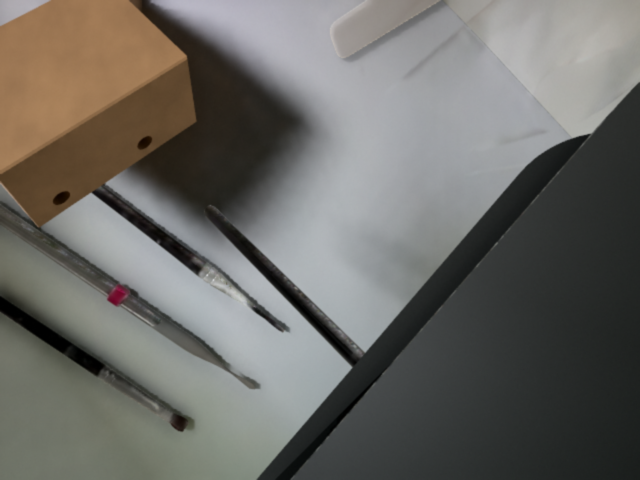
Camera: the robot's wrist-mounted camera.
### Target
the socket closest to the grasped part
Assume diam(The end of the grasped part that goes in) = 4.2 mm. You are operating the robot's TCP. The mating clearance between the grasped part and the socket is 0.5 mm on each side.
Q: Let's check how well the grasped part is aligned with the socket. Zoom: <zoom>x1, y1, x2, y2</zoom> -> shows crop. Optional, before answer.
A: <zoom>110, 100, 280, 270</zoom>
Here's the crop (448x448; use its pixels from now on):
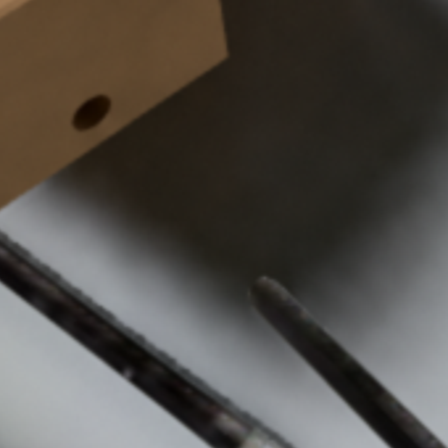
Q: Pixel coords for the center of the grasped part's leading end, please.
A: [255, 285]
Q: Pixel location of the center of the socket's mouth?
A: [91, 113]
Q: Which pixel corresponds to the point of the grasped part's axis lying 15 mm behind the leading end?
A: [340, 370]
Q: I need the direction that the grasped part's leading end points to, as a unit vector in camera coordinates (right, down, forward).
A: [-0.68, -0.62, 0.39]
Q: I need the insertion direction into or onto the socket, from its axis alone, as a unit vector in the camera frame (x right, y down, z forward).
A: [-0.70, -0.69, 0.21]
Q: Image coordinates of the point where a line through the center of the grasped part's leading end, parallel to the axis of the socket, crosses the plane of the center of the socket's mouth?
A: [97, 122]
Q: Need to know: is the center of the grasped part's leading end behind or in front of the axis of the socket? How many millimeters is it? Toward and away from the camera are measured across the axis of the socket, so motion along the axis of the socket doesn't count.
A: 2.3 mm behind
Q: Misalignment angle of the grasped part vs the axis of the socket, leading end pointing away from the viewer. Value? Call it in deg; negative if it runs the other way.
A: 11
